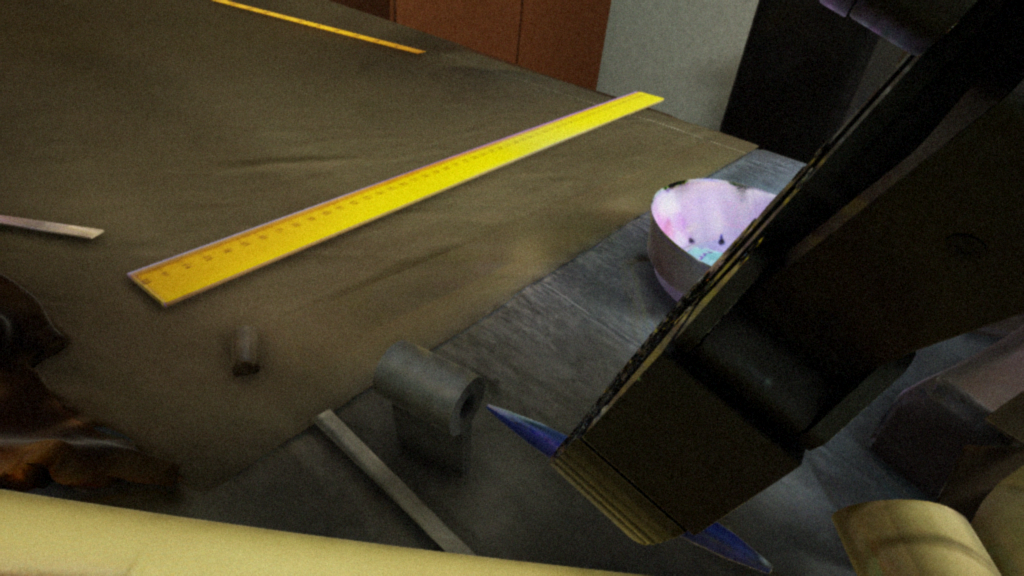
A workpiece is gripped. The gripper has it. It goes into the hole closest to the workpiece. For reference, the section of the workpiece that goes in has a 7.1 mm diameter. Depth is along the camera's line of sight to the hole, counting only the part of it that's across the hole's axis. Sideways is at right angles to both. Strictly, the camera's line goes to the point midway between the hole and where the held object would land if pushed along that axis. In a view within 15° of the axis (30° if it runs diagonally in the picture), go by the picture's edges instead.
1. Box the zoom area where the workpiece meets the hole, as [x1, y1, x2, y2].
[440, 330, 610, 500]
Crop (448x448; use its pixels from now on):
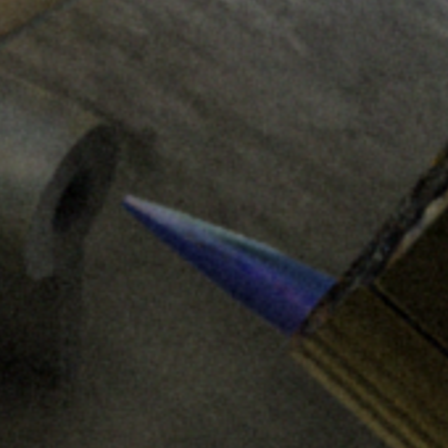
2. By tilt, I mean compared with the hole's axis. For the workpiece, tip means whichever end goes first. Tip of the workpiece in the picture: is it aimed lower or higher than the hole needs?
higher
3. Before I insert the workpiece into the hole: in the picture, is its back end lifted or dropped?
Dropped
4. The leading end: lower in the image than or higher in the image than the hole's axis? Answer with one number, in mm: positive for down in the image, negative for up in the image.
-2.8
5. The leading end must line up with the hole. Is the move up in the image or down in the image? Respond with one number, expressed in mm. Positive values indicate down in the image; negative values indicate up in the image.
2.8
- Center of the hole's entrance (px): (73, 201)
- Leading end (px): (124, 200)
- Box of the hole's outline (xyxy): [52, 166, 94, 235]
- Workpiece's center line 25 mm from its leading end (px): (308, 306)
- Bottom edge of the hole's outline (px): (56, 235)
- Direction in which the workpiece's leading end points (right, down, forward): [-0.82, -0.38, 0.42]
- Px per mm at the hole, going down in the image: 8.6
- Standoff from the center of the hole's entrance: 6.3 mm
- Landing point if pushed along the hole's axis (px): (79, 177)
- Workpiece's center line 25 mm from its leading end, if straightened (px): (314, 298)
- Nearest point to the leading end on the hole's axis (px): (118, 224)
